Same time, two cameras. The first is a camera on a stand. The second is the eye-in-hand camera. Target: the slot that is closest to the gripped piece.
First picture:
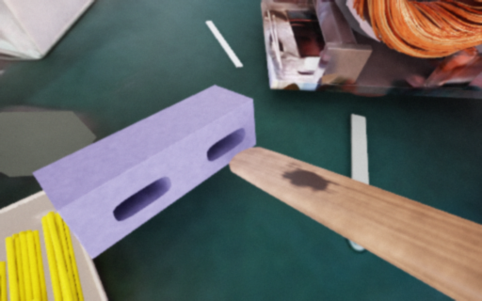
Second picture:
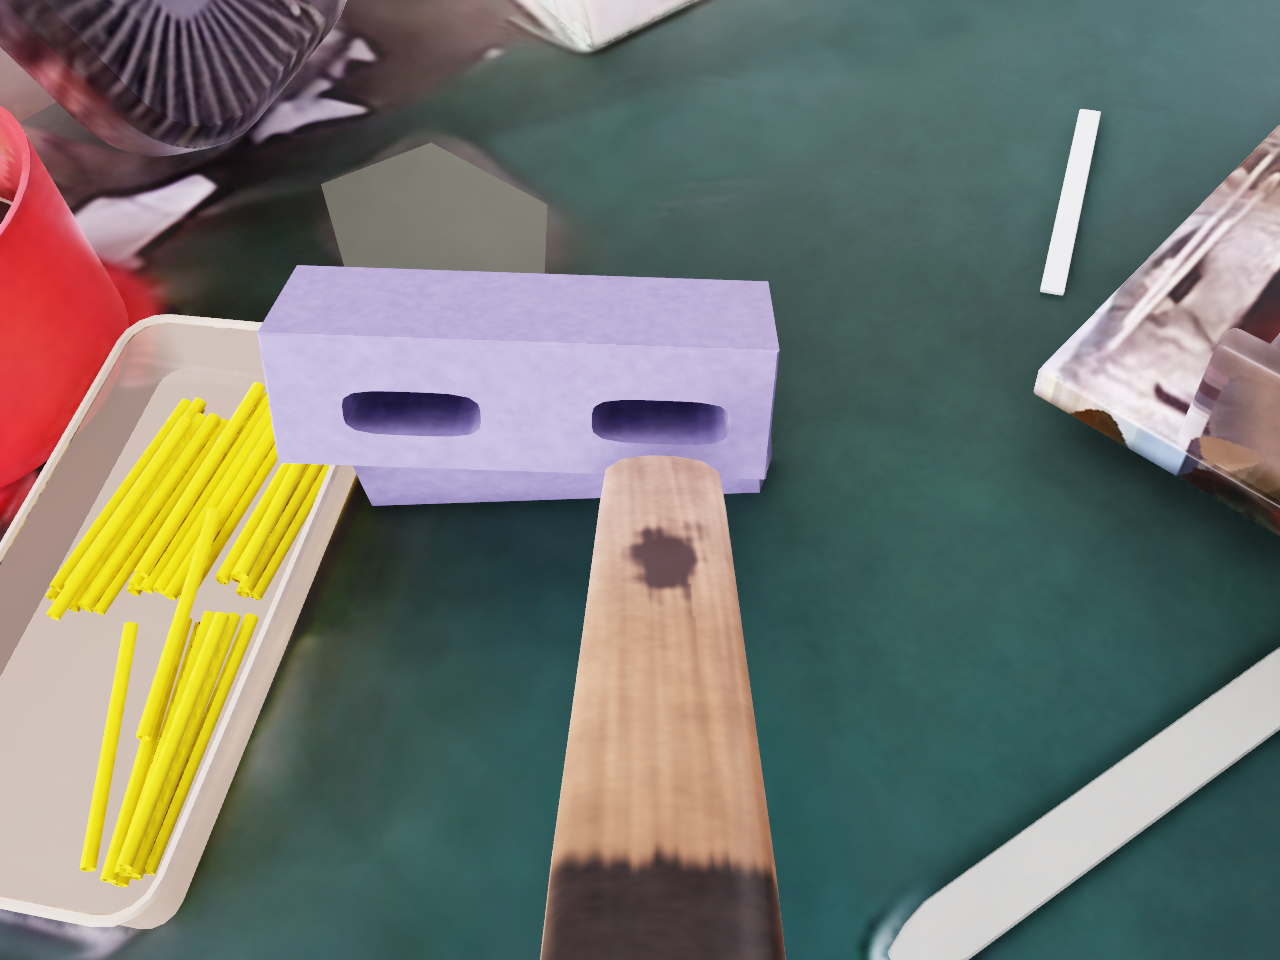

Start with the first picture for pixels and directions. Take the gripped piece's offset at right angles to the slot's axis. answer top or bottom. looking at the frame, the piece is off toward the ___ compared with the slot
bottom

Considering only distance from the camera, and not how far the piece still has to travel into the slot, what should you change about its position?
Move it closer to the camera

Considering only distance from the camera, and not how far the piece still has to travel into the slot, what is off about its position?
It is too far from the camera

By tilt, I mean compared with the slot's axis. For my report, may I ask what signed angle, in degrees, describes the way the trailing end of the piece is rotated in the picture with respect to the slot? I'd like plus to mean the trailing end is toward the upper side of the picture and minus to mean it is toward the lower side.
+3°

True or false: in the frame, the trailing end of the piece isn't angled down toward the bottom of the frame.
True

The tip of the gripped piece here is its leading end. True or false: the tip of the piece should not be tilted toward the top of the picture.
False

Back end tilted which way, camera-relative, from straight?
Toward the camera.
